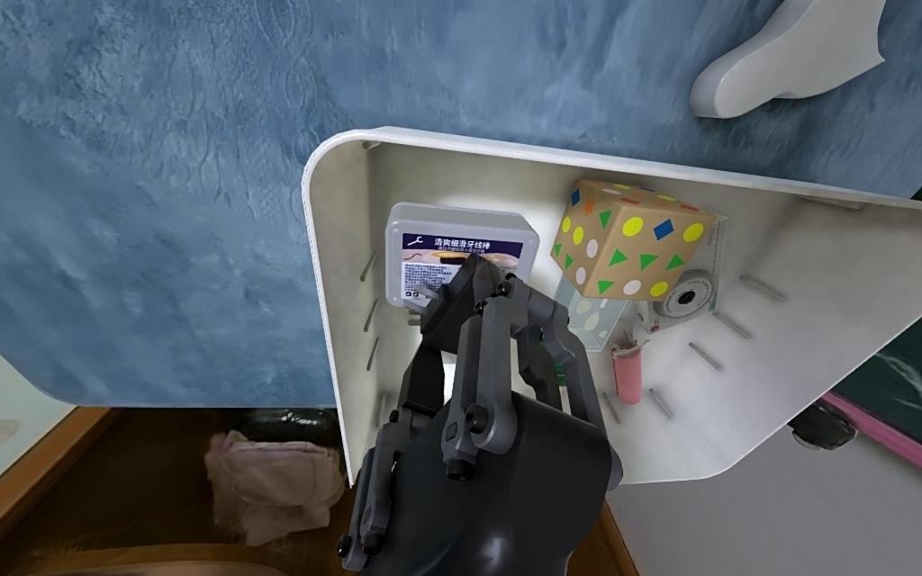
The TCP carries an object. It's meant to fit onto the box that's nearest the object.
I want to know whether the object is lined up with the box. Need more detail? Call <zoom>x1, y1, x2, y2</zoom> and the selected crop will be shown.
<zoom>350, 130, 660, 440</zoom>
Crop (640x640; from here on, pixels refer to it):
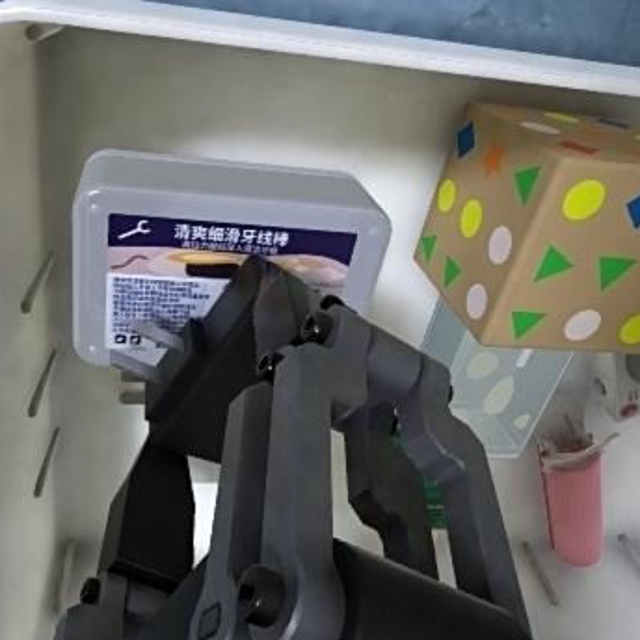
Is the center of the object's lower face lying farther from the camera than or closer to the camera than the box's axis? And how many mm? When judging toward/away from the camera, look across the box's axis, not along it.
Farther, 17.9 mm
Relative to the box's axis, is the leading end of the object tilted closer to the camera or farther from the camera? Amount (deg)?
Closer, 1 degree
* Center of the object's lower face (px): (238, 345)
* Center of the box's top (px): (228, 293)
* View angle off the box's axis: 31 degrees
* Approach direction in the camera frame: [-0.11, -0.55, 0.83]
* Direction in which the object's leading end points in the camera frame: [-0.12, -0.56, 0.82]
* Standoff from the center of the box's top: 2.3 mm
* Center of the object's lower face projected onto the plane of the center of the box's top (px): (238, 341)
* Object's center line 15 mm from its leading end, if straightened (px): (245, 375)
